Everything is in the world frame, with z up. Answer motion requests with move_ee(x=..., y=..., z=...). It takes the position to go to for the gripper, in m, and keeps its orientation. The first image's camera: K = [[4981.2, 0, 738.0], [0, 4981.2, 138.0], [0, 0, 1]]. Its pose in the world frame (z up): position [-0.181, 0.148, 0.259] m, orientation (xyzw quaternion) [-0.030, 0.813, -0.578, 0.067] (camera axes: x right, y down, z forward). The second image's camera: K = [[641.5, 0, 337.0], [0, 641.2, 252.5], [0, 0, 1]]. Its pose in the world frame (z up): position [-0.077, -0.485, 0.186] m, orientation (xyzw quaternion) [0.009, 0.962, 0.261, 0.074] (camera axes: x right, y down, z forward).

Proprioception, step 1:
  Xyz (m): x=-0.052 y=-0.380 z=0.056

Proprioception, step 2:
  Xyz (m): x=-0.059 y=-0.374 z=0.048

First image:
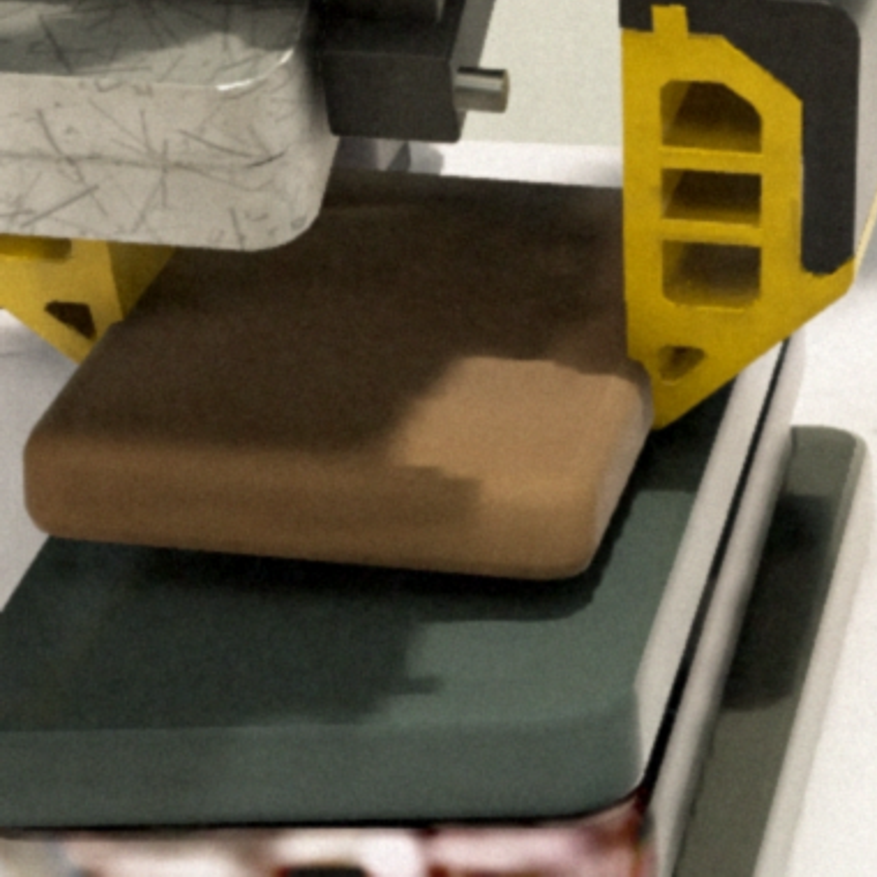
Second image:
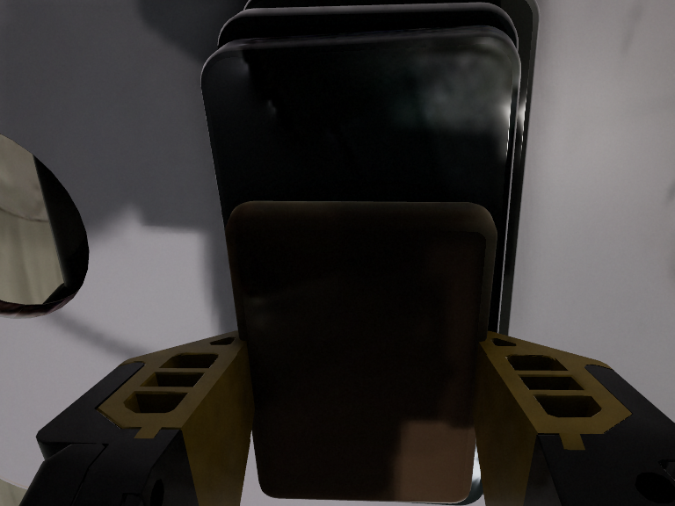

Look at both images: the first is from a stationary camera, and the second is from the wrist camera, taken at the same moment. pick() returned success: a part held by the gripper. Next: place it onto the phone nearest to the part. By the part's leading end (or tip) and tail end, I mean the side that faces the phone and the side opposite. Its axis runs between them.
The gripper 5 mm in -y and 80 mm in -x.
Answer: move_ee(x=-0.139, y=-0.379, z=0.048)
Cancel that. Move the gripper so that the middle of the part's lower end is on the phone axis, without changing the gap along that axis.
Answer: move_ee(x=-0.059, y=-0.380, z=0.048)
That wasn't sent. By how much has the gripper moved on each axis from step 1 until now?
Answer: x=-0.007 y=0.006 z=-0.008
